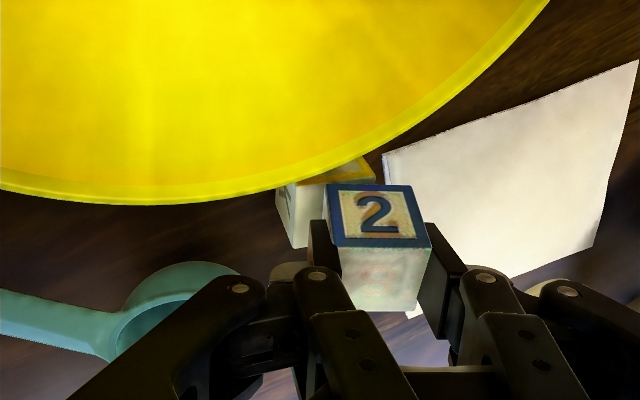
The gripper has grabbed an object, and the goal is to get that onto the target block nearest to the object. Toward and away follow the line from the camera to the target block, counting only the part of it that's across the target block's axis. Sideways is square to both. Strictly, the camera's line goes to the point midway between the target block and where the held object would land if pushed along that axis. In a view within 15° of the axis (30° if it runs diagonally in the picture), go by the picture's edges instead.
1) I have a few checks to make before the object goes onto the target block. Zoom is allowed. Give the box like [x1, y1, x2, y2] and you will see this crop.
[230, 80, 460, 310]
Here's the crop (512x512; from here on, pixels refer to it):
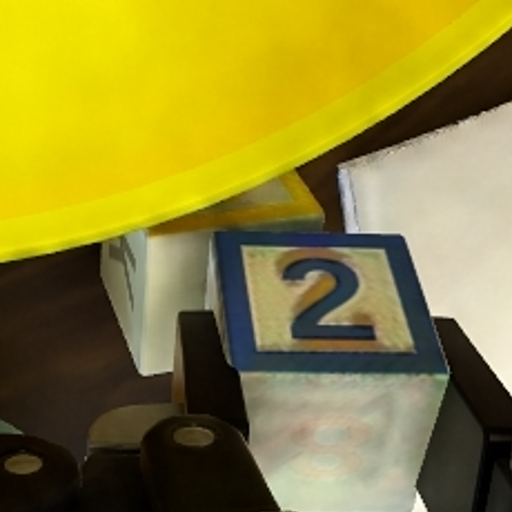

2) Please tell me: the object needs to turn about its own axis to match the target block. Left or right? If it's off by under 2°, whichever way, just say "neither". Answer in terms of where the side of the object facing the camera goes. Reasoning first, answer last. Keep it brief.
Across its leading end, its midline runs from x=204, y=302 to x=389, y=303
Matched to the target block, that would run from x=204, y=301 to x=389, y=305
So it's rolled about 1° left
=> neither

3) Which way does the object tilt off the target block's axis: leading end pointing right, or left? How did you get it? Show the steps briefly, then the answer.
Leading end at x=297, y=303
30 mm back along its center line: x=324, y=447
If it were straight, that would be at x=377, y=437
The difference has a component of 51.9 px left
At about 7.2 px/mm, that's 51.9 / 7.2 = 7.2 mm
Its back end leans asin(7.2 / 30) = 14° that way, so its leading end points right
=> Right

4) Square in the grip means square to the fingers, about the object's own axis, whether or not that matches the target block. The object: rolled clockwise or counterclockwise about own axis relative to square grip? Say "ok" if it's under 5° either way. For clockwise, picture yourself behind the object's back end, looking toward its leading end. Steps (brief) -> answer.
Across its leading end, its midline runs from x=204, y=302 to x=389, y=303
Square in the fingers, that would run from x=204, y=301 to x=389, y=305
So it's rolled about 1° counterclockwise
=> ok

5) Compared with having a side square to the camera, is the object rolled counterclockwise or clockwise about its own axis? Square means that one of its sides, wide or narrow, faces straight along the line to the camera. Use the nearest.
Clockwise
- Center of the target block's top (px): x=231, y=298
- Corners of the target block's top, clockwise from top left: x=147, y=236, x=328, y=212, x=304, y=352, x=139, y=380
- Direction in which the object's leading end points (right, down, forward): [-0.06, -0.64, 0.76]
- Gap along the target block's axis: 6.0 mm
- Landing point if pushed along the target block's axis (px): x=283, y=280
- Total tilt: 15°
